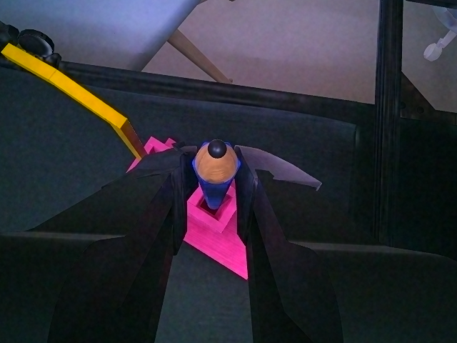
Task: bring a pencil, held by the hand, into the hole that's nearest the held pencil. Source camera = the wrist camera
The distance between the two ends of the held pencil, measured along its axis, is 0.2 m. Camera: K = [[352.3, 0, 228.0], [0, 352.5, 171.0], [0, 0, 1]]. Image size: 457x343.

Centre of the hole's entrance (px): (214,201)
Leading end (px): (214,202)
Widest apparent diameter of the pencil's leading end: 14 px
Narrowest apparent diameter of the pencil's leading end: 14 px
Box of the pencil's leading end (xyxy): [207, 195, 221, 209]
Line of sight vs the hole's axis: 5.6 deg
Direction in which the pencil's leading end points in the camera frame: [-0.04, 0.14, 0.99]
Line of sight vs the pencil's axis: 2.8 deg
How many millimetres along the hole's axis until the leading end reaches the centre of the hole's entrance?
Unclear from nearly end-on: probably 0 to 20 mm. A look from the side would help.
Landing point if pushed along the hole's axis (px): (214,202)
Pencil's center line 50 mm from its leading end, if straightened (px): (219,196)
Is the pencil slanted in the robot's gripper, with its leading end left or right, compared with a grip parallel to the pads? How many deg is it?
Right, 0.1 deg
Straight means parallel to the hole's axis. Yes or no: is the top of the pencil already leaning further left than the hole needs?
yes
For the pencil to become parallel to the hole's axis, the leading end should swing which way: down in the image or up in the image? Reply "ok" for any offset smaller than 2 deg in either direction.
ok
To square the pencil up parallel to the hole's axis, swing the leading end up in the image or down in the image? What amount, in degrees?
Down, 1.3 deg
